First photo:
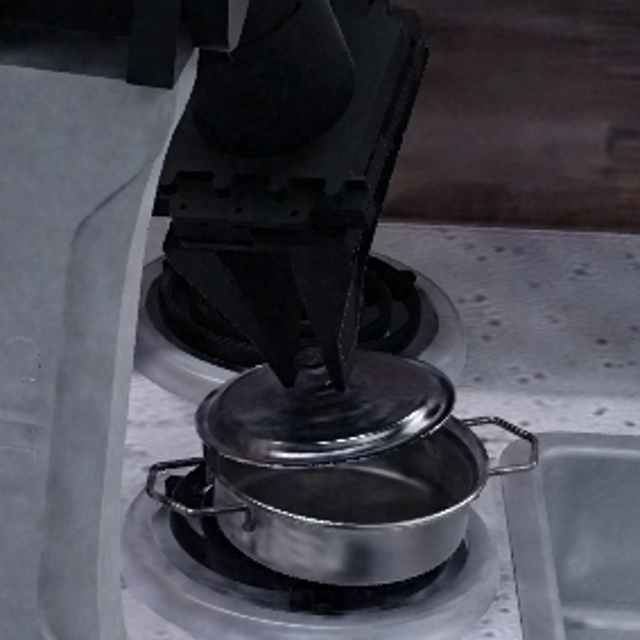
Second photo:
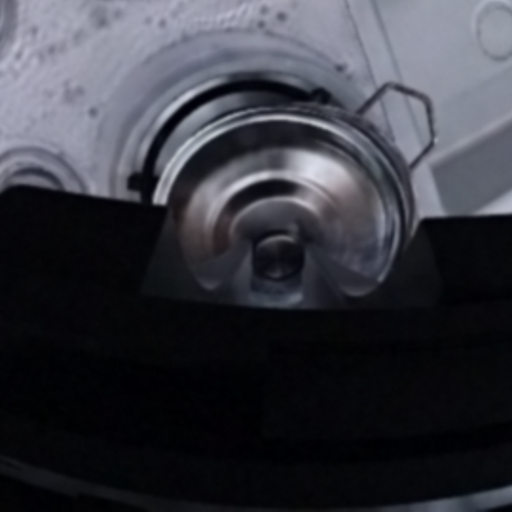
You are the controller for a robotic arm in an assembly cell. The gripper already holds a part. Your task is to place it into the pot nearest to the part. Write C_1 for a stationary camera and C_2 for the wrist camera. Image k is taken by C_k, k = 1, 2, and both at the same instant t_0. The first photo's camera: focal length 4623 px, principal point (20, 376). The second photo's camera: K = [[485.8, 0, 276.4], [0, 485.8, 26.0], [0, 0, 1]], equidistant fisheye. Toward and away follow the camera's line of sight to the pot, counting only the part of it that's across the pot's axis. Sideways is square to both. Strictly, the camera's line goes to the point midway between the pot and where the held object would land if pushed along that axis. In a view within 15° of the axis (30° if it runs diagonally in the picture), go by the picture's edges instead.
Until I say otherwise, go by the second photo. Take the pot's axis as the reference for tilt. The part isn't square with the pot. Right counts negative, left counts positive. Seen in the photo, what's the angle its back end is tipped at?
10°
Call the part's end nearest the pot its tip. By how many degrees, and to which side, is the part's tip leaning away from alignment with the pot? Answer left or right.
10 degrees, right
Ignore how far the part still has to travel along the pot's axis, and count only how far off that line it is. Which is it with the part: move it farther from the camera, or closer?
Move it farther from the camera, 9.5 mm.
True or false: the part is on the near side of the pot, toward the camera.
True
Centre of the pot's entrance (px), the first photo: (346, 452)
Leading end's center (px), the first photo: (325, 409)
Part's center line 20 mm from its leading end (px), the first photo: (318, 358)
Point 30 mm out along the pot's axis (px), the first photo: (353, 377)
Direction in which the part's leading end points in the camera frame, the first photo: [0.14, 0.90, 0.42]
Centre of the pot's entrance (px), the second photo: (300, 231)
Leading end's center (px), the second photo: (278, 232)
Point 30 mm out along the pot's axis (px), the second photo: (321, 264)
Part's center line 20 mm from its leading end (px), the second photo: (278, 255)
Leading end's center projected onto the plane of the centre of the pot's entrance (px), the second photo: (272, 220)
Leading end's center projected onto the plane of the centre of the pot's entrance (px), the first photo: (322, 438)
